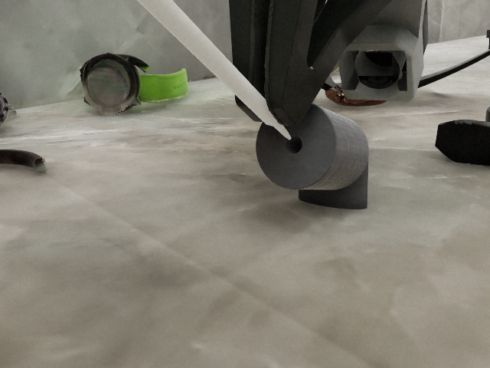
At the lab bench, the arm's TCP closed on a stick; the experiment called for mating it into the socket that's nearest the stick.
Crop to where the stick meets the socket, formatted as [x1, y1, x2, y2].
[250, 70, 350, 170]
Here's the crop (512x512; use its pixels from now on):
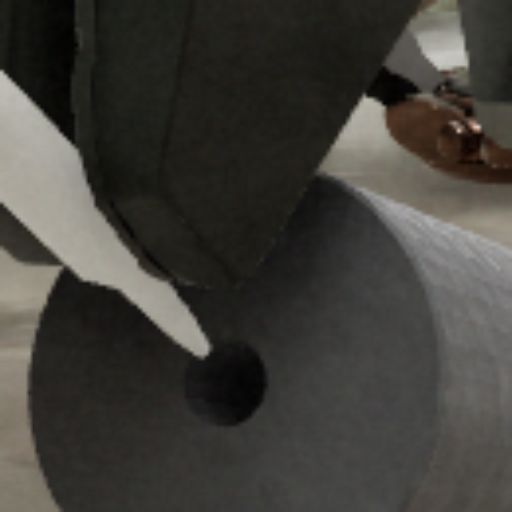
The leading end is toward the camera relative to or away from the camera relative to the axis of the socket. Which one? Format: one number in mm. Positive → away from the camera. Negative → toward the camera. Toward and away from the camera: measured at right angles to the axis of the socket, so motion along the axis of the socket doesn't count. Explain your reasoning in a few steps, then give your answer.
Leading end at x=203, y=349, socket at x=224, y=382
Gap along the axis ≈ 2.8 mm
Pushed straight in, it lands at x=223, y=354
Its miss has a component of 7.0 px away from the camera
Scale that way ≈ 15.39 px/mm
Offset = 7.0 / 15.39 = 0.5 mm
Answer: +0.5
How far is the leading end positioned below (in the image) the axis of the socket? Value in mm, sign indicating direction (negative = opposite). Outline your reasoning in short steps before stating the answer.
Leading end at x=203, y=349, socket at x=224, y=382
Gap along the axis ≈ 2.8 mm
Pushed straight in, it lands at x=223, y=354
Its miss has a component of 27.6 px up in the image
Scale that way ≈ 16.9 px/mm
Offset = 27.6 / 16.9 = 1.6 mm
Answer: -1.6
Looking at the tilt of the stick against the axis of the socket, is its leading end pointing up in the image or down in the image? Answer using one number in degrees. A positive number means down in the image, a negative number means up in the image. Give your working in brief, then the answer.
Leading end at x=203, y=349
20 mm back along its center line: x=61, y=207
If it were straight, that would be at x=38, y=313
The difference has a component of 108.7 px up in the image
At about 19.52 px/mm, that's 108.7 / 19.52 = 5.6 mm
Its rear end leans asin(5.6 / 20) = 16° that way, so its leading end points down in the image
Answer: +16
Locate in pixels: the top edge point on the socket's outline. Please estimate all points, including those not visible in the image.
x=234, y=337
